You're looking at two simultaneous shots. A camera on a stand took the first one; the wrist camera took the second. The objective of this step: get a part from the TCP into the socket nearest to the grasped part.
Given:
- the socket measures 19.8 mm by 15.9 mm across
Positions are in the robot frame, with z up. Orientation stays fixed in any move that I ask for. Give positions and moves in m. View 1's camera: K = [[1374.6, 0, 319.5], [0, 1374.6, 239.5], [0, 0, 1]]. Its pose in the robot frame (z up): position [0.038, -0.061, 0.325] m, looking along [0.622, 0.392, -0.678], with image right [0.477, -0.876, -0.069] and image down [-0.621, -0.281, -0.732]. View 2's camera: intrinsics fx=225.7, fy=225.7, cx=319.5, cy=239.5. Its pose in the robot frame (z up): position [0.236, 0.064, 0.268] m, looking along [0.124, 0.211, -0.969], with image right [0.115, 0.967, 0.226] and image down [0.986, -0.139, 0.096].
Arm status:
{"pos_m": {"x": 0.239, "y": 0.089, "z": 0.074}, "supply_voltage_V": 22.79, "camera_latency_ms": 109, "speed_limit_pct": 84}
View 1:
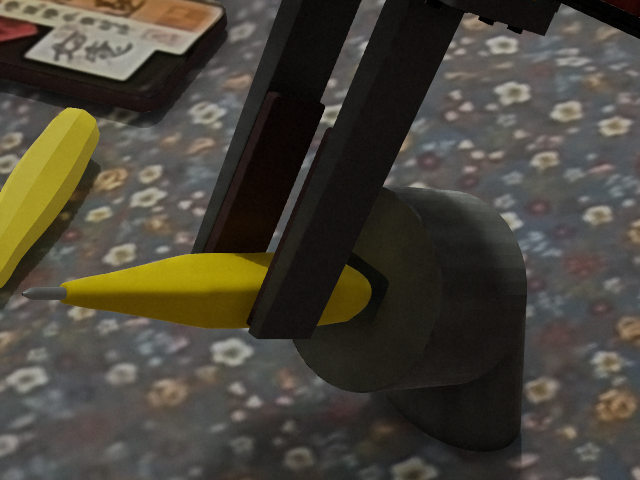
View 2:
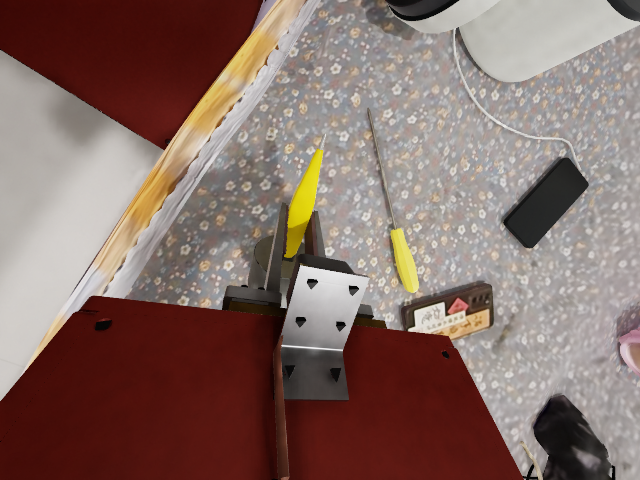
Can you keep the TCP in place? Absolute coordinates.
{"x": 0.239, "y": 0.089, "z": 0.074}

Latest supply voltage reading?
22.79 V
